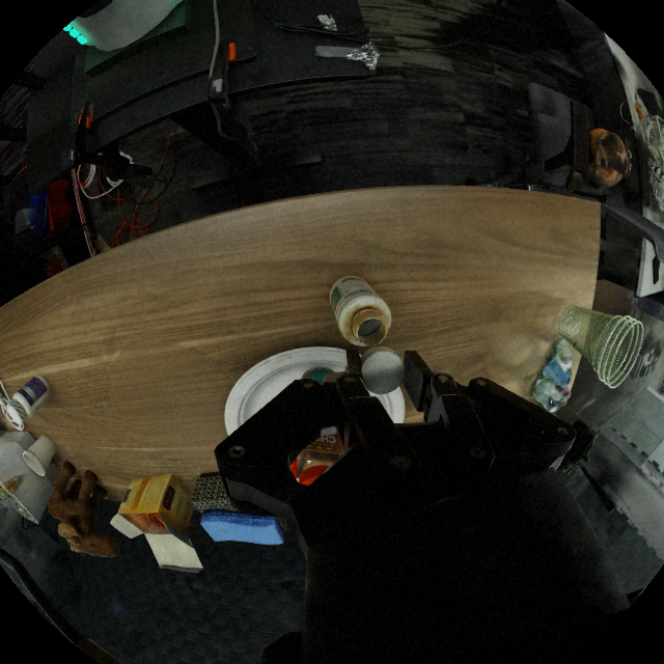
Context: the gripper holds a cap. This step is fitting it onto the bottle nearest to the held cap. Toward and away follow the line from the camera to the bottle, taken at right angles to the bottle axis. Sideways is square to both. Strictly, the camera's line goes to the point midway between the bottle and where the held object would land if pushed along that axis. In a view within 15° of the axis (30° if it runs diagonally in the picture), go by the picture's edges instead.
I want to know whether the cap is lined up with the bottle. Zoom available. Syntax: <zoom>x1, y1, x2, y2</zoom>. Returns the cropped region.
<zoom>320, 280, 450, 410</zoom>
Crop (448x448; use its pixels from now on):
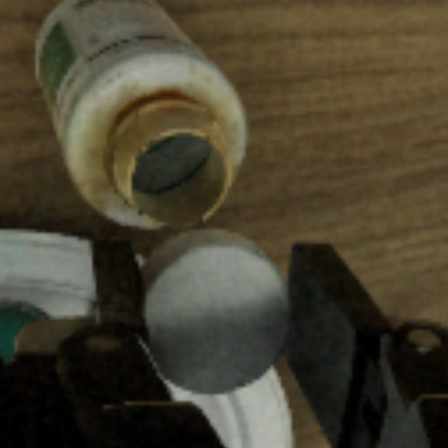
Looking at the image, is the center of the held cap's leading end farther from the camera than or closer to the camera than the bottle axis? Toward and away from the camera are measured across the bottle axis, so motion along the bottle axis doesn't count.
farther
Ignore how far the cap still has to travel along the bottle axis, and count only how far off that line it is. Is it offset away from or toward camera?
Away
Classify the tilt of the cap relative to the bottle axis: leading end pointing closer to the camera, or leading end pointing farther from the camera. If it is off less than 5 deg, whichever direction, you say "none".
farther
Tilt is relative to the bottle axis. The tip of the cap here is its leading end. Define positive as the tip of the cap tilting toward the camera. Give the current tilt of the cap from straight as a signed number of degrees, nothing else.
-15
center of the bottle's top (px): (179, 180)
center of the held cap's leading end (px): (205, 304)
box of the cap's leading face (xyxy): [128, 227, 280, 377]
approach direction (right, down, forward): [-0.10, -0.39, 0.91]
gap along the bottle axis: 31.7 mm
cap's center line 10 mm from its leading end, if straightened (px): (219, 334)
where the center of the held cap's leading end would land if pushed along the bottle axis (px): (166, 226)
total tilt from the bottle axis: 15 deg
